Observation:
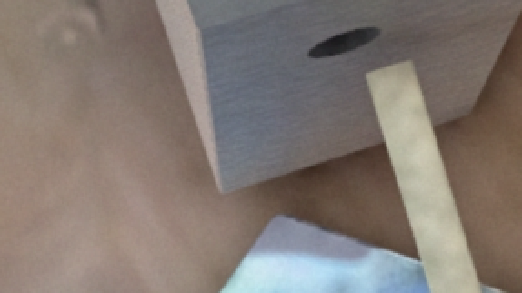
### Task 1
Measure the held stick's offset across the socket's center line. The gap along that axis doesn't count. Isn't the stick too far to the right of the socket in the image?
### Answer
Yes
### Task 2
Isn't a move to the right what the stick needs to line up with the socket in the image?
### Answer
No
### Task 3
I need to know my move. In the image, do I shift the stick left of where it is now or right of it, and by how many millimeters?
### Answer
Left of it, 3.2 mm
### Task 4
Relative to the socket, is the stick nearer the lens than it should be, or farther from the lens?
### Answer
Farther
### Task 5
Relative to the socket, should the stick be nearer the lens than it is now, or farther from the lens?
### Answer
Nearer
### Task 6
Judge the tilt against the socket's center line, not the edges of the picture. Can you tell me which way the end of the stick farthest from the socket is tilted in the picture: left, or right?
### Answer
Left
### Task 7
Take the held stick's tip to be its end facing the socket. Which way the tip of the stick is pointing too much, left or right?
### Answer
It points too much to the right.
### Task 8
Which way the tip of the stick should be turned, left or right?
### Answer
It should be turned to the left.
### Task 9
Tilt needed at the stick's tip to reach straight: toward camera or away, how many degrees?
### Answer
Away, 10°
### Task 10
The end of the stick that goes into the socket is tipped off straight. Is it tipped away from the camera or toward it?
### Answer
toward
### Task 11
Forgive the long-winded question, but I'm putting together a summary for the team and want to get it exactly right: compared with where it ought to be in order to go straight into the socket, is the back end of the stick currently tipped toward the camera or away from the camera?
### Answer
Away
